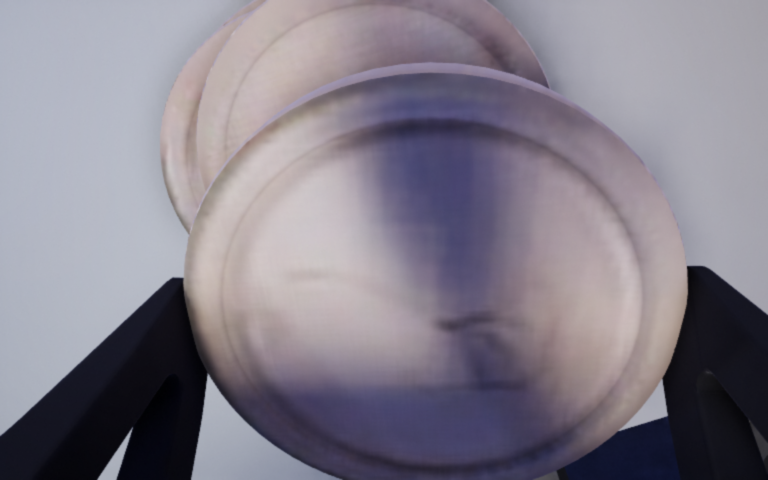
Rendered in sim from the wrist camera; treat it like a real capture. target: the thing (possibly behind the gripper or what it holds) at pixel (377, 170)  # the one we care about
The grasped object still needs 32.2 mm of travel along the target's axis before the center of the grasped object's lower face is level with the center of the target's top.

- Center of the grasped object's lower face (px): (425, 299)
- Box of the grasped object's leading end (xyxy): [202, 63, 664, 460]
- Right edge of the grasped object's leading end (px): (662, 298)
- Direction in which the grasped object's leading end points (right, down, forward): [0.07, -0.44, 0.90]
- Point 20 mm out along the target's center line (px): (375, 210)
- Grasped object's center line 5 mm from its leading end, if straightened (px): (427, 317)
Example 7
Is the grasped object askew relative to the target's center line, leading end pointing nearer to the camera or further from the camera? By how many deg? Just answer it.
Further, 4°
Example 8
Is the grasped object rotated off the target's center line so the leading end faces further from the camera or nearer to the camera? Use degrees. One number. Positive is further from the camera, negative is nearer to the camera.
4
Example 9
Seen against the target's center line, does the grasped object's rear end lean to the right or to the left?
Left
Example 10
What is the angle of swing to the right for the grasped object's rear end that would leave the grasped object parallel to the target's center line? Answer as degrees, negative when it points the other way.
4
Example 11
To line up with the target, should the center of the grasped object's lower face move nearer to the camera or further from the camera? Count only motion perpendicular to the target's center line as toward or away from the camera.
Nearer
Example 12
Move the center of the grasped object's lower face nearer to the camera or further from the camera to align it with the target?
Nearer
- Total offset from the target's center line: 14 mm
